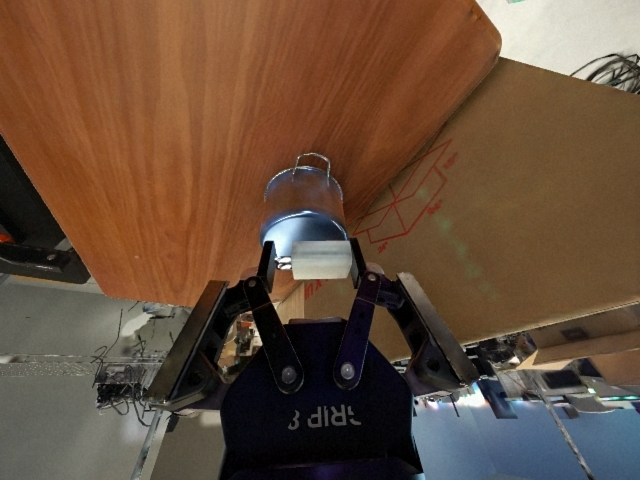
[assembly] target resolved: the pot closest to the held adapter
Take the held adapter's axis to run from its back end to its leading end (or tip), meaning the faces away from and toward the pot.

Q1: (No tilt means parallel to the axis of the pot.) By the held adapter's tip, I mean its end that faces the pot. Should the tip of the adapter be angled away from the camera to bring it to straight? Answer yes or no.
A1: yes
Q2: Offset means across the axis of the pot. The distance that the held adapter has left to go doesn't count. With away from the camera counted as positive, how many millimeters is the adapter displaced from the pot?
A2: -14.6 mm
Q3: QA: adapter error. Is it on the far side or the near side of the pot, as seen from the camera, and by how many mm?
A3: Near side, 14.6 mm
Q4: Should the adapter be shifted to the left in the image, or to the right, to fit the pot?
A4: It should be shifted to the left.
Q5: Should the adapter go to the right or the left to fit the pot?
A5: It should go to the left.
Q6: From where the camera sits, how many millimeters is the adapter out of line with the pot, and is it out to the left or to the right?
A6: 14.1 mm, to the right
